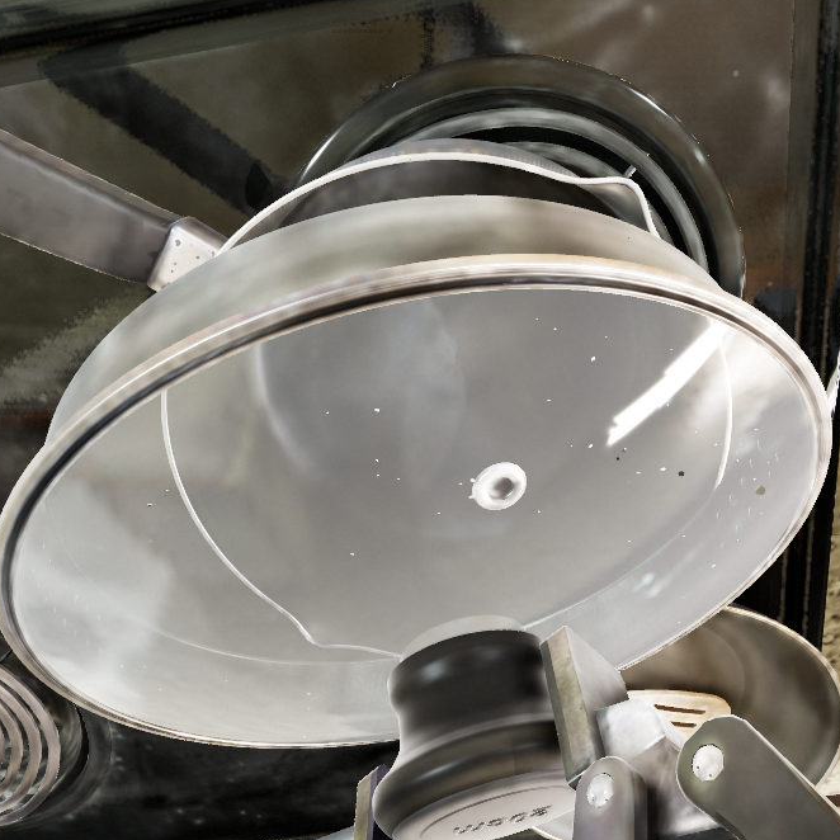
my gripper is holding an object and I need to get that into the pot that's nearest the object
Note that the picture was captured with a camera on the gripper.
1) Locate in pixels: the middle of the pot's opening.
(449,450)

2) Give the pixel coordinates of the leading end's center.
(432,504)

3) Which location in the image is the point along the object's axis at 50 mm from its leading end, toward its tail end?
(469,669)

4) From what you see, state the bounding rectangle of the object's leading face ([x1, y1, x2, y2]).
[46, 197, 753, 658]

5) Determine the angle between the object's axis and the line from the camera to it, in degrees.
55.0 degrees

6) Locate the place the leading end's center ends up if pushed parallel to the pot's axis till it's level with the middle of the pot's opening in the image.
(437,431)

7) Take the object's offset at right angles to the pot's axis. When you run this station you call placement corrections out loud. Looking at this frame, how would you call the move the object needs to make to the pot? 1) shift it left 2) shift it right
2

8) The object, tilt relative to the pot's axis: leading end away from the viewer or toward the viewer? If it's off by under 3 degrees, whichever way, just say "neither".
toward

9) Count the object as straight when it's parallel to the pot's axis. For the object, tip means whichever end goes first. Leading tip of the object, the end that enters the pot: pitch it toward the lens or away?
Away

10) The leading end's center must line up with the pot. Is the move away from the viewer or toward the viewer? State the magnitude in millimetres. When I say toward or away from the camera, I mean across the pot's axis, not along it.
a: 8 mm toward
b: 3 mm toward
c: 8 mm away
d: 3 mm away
c

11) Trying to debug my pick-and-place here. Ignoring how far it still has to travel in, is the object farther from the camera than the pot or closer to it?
Closer
